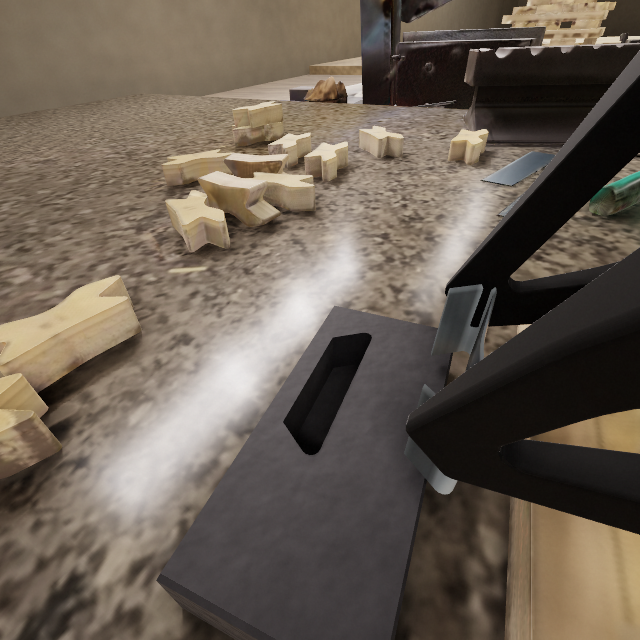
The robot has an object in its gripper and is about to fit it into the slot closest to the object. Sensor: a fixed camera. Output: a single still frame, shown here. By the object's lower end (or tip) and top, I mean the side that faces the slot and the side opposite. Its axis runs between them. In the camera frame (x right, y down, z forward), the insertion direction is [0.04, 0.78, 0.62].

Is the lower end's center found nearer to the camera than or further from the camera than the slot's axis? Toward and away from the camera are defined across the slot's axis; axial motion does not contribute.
nearer
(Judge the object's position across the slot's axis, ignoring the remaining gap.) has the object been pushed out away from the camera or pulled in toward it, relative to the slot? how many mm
pulled in toward the camera, 5.4 mm
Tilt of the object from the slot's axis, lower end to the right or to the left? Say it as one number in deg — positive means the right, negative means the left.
-2.8
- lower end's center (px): (441, 404)
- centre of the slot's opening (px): (329, 380)
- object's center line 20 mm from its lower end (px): (461, 347)
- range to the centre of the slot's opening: 10.7 cm
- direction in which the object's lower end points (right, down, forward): [-0.01, 0.77, 0.64]
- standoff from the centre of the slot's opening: 2.7 mm
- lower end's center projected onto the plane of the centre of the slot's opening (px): (439, 410)
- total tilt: 2.8°
